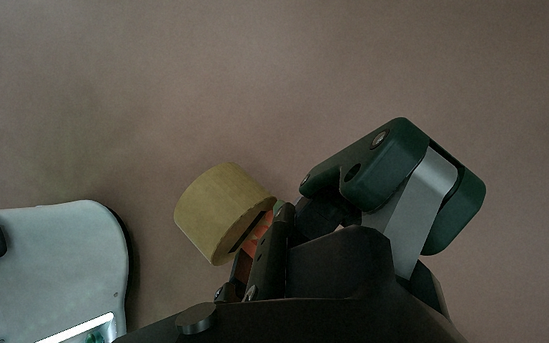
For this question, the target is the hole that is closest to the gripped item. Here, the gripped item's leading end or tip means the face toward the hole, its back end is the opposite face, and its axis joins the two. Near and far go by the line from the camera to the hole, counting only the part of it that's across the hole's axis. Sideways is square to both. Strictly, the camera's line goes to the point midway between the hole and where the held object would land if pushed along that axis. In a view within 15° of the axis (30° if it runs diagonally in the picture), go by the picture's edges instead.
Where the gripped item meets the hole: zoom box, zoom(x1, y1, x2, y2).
zoom(200, 170, 300, 270)
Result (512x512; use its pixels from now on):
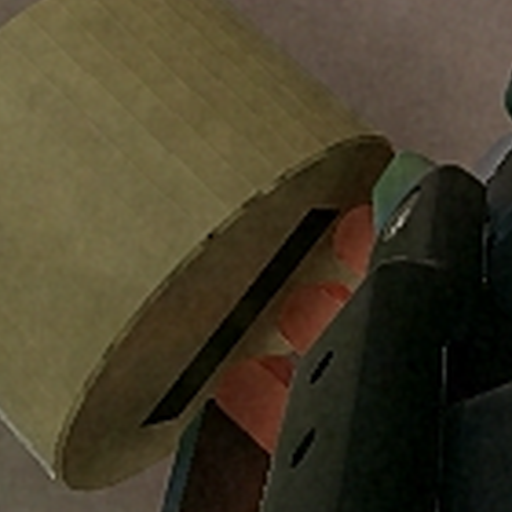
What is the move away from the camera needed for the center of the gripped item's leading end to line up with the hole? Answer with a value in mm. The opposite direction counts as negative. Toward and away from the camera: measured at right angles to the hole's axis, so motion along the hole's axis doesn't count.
-0.1
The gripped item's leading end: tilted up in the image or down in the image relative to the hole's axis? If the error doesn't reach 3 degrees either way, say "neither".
neither
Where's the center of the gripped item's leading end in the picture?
x=294, y=293
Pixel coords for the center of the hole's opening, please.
x=242, y=317
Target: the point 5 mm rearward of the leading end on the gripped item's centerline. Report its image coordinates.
x=323, y=321
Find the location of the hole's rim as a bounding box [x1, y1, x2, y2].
[139, 208, 341, 428]
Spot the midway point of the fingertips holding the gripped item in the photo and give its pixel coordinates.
x=352, y=344
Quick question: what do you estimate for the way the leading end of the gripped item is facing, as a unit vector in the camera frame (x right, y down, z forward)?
[-0.72, -0.59, 0.36]
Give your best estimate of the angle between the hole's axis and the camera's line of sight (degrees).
73.5 degrees
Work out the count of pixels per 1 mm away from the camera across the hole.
2.4
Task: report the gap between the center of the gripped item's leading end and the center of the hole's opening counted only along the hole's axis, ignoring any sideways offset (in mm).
2.7 mm
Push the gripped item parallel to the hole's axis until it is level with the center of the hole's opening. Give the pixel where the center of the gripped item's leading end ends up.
x=279, y=278
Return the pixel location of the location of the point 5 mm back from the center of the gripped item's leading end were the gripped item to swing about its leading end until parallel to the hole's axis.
x=323, y=321
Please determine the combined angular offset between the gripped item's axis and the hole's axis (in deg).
0.5 degrees
